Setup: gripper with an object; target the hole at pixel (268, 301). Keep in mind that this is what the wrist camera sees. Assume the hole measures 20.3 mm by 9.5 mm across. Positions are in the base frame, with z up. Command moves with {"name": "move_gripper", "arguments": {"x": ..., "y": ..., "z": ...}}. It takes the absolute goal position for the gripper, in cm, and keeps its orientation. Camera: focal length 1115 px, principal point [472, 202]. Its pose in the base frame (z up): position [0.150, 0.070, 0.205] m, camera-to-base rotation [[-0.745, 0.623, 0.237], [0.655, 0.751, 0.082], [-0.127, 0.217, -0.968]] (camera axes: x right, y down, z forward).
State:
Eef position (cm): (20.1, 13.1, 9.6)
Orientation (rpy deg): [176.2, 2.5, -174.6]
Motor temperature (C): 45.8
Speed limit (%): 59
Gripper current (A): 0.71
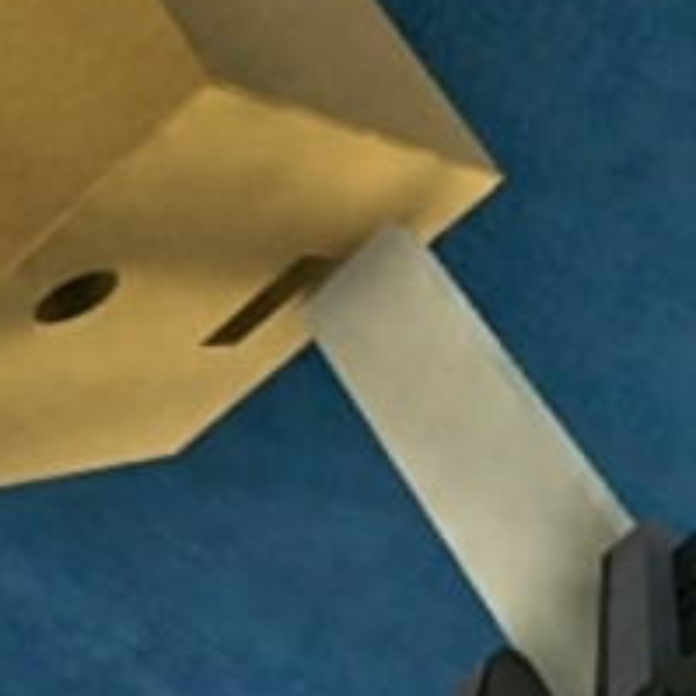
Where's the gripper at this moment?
(20.1, 13.1, 9.6)
